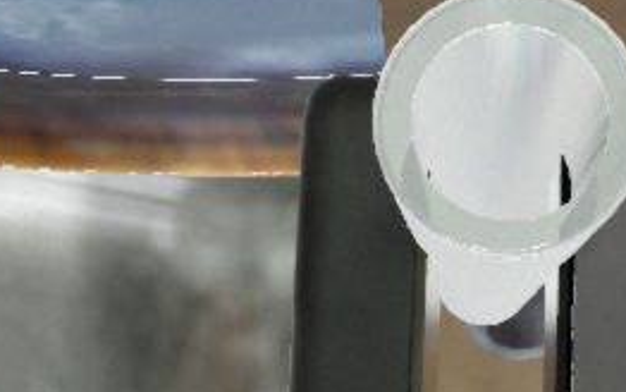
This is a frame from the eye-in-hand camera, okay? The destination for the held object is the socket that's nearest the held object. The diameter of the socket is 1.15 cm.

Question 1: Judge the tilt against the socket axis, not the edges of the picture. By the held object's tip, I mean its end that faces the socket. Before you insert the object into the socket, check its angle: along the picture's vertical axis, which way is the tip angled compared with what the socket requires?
Up

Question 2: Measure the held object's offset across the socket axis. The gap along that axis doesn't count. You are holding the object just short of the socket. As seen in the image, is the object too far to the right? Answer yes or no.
No

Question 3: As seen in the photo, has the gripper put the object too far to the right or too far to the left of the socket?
It has put it too far to the left.

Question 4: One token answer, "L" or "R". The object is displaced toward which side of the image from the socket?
L

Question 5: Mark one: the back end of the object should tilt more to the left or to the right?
left

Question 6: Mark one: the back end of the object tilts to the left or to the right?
right

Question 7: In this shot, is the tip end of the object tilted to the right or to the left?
It's tilted to the left.
